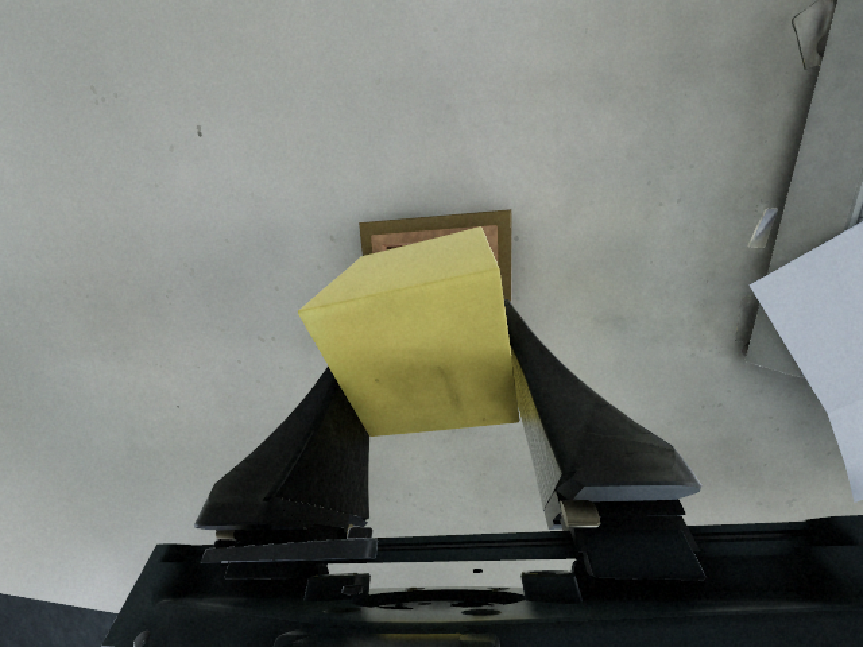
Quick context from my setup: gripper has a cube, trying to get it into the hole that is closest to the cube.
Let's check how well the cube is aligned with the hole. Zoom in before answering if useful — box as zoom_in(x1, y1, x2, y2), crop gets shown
zoom_in(330, 160, 550, 380)
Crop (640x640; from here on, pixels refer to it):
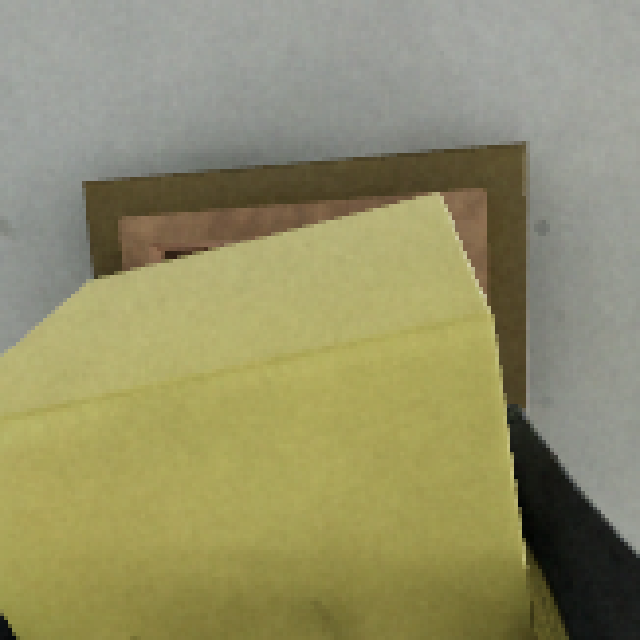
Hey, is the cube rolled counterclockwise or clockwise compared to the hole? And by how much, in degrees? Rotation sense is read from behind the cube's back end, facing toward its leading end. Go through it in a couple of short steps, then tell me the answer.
Across its leading end, its midline runs from (147, 432) to (468, 367)
Matched to the hole, that would run from (140, 409) to (469, 393)
So it's rolled about 9° counterclockwise
Answer: counterclockwise, 9°
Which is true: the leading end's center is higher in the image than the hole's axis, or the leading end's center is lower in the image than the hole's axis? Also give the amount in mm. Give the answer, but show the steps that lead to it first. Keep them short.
Leading end at (300, 401), hole at (308, 388)
Gap along the axis ≈ 17.8 mm
Pushed straight in, it lands at (307, 393)
Its miss has a component of 5.6 px down in the image
Scale that way ≈ 4.91 px/mm
Offset = 5.6 / 4.91 = 1.1 mm
Answer: lower, 1.1 mm
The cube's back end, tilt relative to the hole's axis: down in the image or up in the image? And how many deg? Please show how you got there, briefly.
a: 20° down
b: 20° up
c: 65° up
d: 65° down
Leading end at (300, 401)
50 mm back along its center line: (268, 574)
If it were straight, that would be at (264, 442)
The difference has a component of 137.4 px down in the image
At about 8.18 px/mm, that's 137.4 / 8.18 = 16.8 mm
Its back end leans asin(16.8 / 50) = 20° that way, so its leading end points up in the image
Answer: a
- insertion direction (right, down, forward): [0.09, -0.19, 0.98]
